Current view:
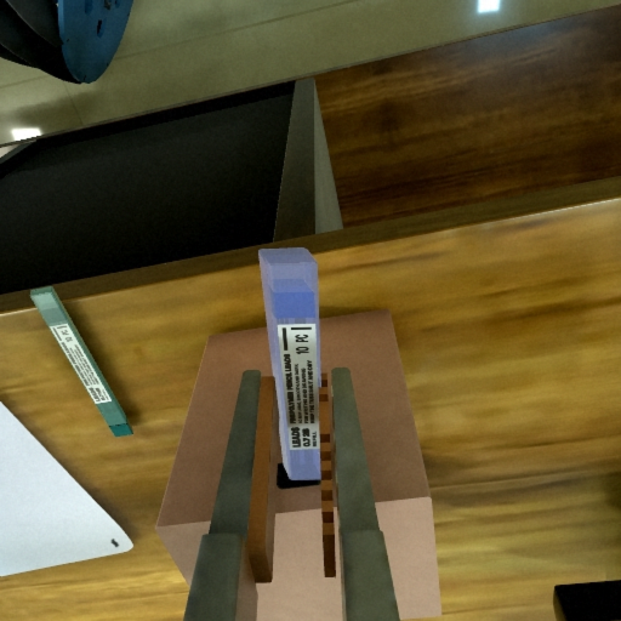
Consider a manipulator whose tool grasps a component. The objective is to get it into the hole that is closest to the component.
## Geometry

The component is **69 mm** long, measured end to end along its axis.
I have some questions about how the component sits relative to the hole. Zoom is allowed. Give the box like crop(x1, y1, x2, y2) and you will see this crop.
crop(200, 370, 380, 550)
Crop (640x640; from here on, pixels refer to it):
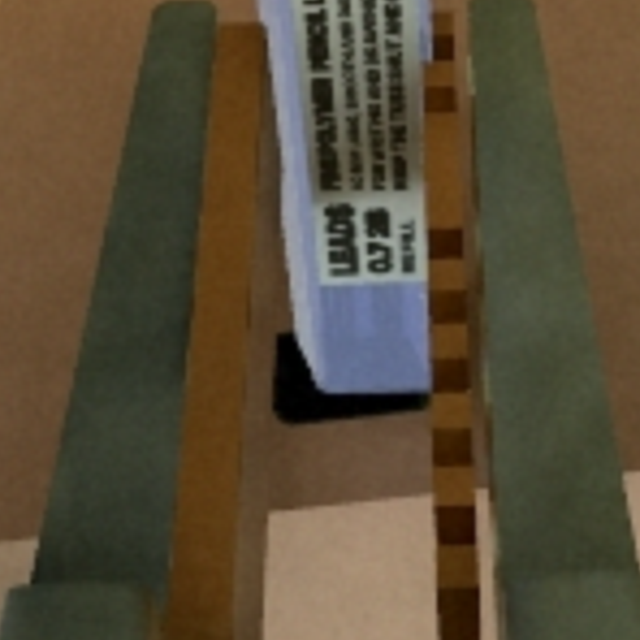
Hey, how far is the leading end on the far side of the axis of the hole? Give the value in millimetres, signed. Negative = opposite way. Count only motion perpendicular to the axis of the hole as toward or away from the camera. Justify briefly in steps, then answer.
Leading end at (367, 362), hole at (340, 371)
Gap along the axis ≈ 4.2 mm
Pushed straight in, it lands at (378, 398)
Its miss has a component of 37.3 px towards the camera
Scale that way ≈ 10.66 px/mm
Offset = 37.3 / 10.66 = 3.5 mm
Answer: -3.5
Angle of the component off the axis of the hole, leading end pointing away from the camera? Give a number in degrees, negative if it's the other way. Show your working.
If it were straight, the component would be seen about 40° from end-on
It's seen about 32° from end-on
Its tail end leans 40 - 32 = 8° towards the camera, so its leading end points away from the camera
Answer: 8
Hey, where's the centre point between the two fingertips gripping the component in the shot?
(349, 87)
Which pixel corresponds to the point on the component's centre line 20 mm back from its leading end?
(355, 194)
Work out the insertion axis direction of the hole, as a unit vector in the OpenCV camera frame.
[0.18, 0.81, 0.55]
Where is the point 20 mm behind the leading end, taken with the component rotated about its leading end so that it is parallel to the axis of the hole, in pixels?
(311, 172)
